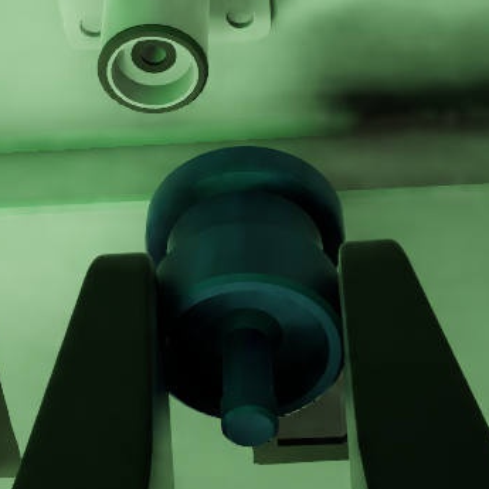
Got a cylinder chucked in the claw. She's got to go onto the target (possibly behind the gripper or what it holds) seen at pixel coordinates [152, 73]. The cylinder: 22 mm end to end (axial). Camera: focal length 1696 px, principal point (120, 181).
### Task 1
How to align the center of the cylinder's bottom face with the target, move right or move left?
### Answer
left
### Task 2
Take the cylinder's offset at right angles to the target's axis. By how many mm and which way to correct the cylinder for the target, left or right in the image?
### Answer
7 mm left
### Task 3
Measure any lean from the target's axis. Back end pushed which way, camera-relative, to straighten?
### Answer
Away from the camera.
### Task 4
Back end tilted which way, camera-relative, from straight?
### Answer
Toward the camera.
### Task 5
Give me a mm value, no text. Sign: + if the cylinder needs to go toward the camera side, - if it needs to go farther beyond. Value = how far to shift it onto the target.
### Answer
8
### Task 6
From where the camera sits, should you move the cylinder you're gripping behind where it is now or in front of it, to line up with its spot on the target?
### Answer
In front
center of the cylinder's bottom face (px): (244, 220)
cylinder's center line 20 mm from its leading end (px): (248, 405)
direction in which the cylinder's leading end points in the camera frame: [0.05, -0.59, 0.81]
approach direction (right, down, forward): [0.05, -0.66, 0.75]
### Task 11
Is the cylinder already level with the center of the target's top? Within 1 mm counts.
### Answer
no
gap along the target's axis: 7 mm
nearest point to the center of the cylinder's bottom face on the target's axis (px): (148, 135)
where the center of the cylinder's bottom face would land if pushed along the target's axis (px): (244, 158)
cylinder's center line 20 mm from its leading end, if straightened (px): (245, 426)
